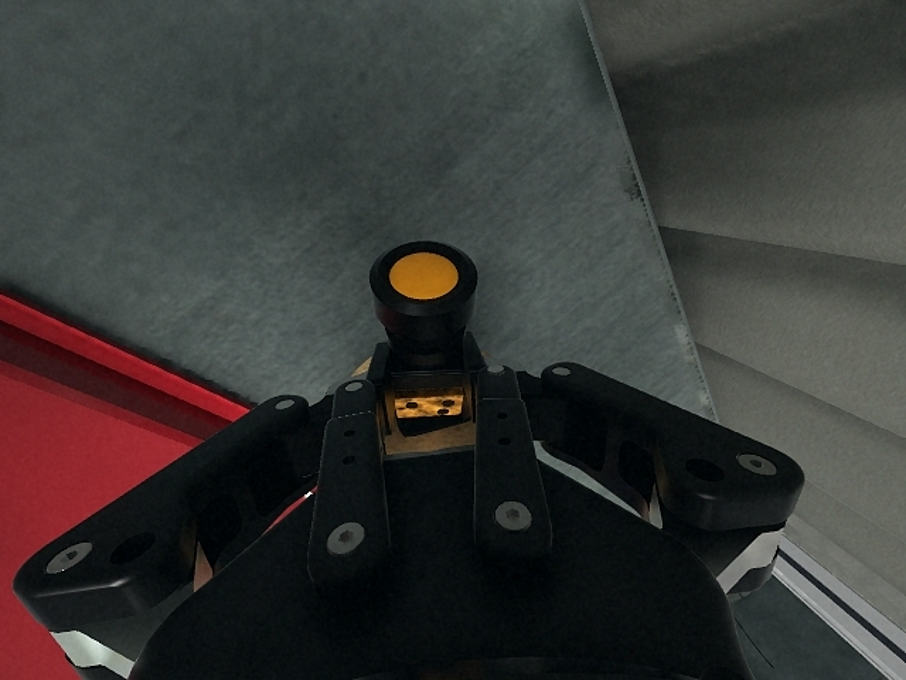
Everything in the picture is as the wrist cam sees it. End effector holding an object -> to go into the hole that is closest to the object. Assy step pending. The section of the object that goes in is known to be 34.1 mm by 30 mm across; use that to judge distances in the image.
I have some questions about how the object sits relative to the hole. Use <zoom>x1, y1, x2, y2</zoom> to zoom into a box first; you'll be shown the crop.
<zoom>250, 150, 630, 530</zoom>
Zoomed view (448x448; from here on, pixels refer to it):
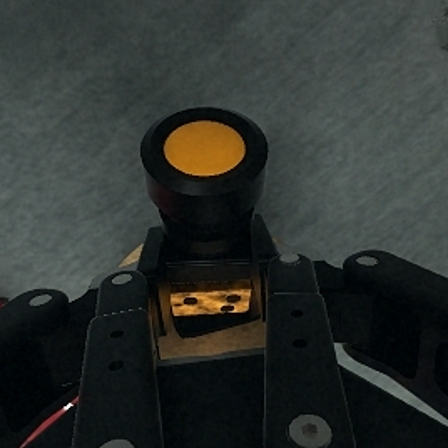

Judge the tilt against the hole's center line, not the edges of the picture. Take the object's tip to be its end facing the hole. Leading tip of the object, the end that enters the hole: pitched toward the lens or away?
Away

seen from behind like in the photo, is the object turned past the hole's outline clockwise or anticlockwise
clockwise

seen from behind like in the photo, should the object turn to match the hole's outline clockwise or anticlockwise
anticlockwise

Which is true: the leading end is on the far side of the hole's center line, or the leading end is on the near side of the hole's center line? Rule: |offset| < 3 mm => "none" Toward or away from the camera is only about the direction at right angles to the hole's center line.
Near side

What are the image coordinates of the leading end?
[209, 275]

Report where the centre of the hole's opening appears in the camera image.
[210, 289]

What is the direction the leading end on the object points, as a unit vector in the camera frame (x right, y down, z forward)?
[-0.04, 0.59, 0.81]

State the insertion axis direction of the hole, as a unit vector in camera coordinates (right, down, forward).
[0.00, 0.75, 0.66]

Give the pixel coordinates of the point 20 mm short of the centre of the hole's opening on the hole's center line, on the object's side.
[208, 257]

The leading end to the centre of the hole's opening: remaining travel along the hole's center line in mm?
14.9 mm

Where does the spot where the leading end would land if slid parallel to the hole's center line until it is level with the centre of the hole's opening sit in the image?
[210, 299]

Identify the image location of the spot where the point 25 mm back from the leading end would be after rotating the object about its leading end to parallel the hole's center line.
[206, 228]
